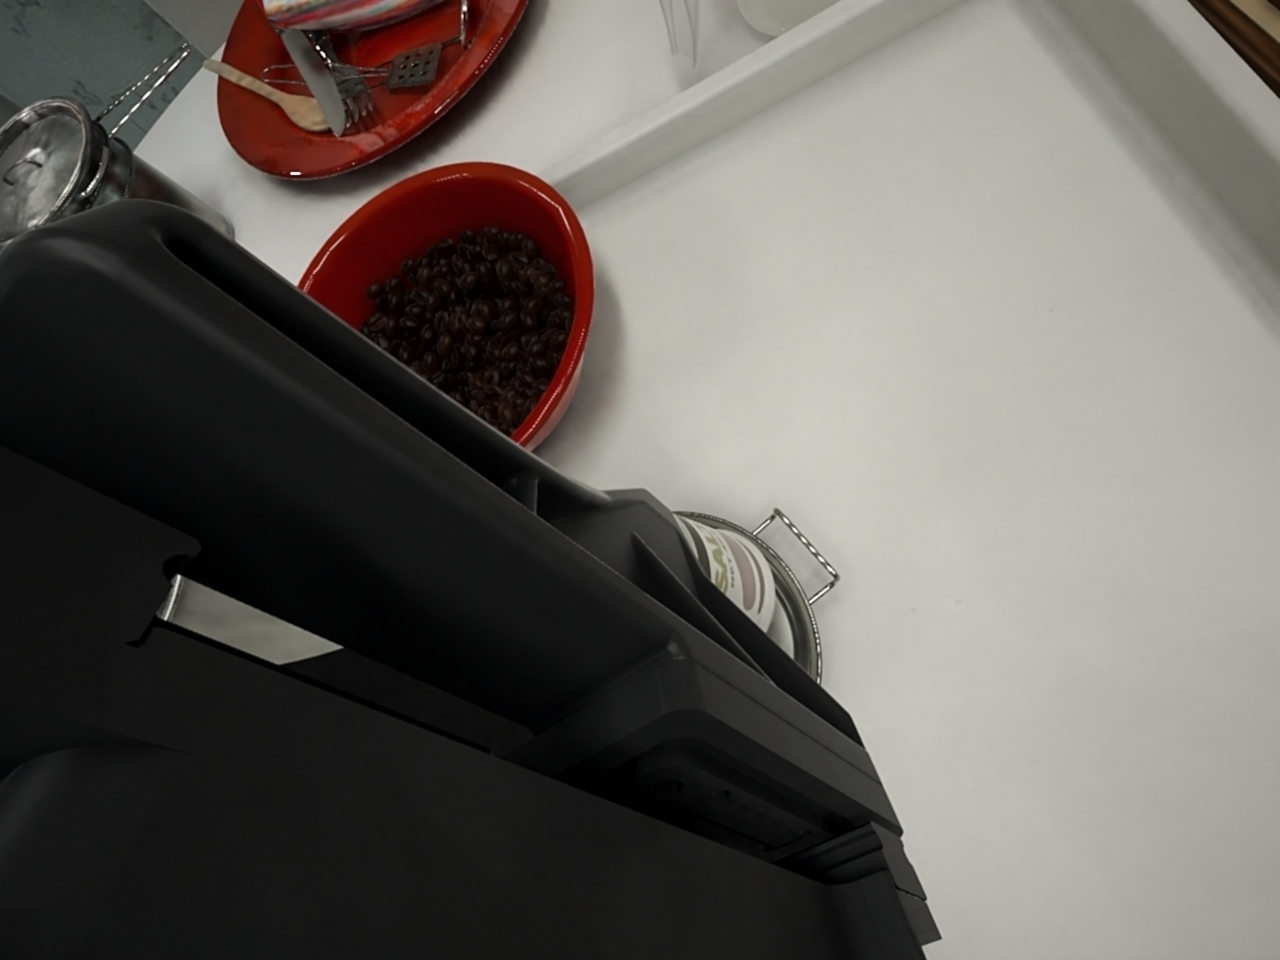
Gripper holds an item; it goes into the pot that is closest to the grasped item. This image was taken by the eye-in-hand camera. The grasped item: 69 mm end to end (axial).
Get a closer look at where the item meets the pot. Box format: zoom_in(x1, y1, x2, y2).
zoom_in(440, 330, 1040, 930)
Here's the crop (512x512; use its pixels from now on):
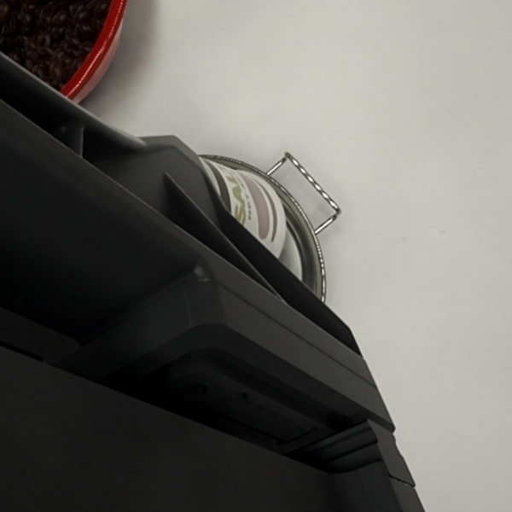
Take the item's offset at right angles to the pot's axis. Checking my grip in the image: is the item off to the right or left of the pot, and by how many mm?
Right, 15.5 mm
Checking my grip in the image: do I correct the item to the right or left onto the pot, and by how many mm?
Left, 15.5 mm
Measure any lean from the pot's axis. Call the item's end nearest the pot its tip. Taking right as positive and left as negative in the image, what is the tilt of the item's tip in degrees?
15°
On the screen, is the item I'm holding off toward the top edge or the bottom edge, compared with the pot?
top
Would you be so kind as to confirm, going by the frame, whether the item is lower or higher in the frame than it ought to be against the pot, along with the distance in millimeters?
Higher, 18.3 mm
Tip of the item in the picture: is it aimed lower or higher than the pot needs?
lower
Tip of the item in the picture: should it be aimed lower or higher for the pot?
higher
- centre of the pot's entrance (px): [198, 274]
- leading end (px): [231, 227]
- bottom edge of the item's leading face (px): [230, 287]
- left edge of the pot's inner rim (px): [91, 272]
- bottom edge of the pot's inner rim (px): [200, 404]
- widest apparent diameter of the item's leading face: 117 px
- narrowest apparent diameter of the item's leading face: 103 px
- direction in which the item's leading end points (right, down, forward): [0.55, 0.29, 0.79]
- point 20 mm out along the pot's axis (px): [184, 277]
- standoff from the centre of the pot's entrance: 7.5 mm
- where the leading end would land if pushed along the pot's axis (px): [234, 227]
